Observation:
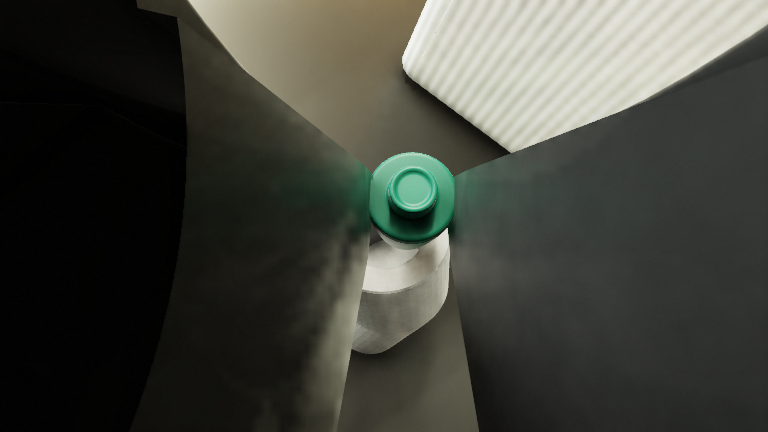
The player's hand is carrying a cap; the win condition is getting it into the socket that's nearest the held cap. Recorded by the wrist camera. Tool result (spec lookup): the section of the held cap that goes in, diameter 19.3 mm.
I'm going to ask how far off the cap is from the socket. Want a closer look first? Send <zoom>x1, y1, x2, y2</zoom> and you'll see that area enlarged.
<zoom>330, 90, 600, 360</zoom>
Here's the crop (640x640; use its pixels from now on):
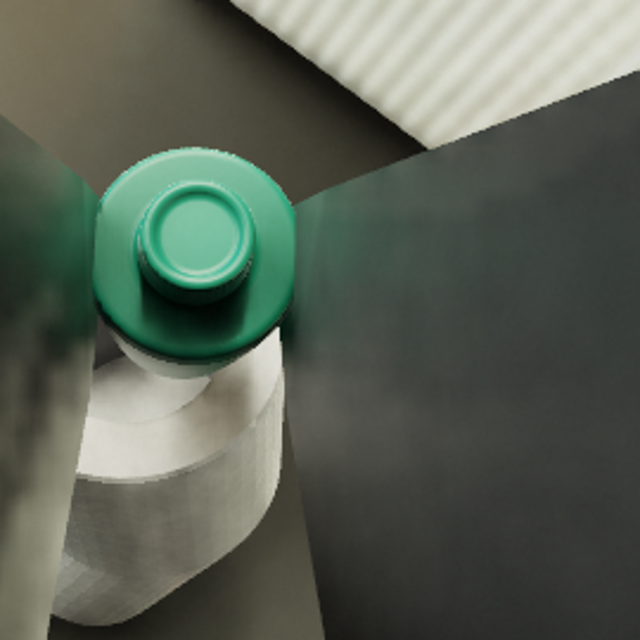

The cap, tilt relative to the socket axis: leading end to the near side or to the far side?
far side

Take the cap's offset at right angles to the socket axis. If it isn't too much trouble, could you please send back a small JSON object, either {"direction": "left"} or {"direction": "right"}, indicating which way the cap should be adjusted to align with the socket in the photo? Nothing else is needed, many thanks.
{"direction": "left"}

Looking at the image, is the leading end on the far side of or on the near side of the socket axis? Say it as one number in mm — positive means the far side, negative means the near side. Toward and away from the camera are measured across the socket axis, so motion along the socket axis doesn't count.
-1

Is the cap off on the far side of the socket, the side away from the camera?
No

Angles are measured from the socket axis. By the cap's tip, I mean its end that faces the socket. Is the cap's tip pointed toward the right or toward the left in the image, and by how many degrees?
Toward the left, 2°

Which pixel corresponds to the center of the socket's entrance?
x=130, y=342

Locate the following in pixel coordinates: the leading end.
x=182, y=303

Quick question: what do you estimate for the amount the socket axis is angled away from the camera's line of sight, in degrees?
36

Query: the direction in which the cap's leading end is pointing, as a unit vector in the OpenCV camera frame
[0.02, 0.21, 0.98]
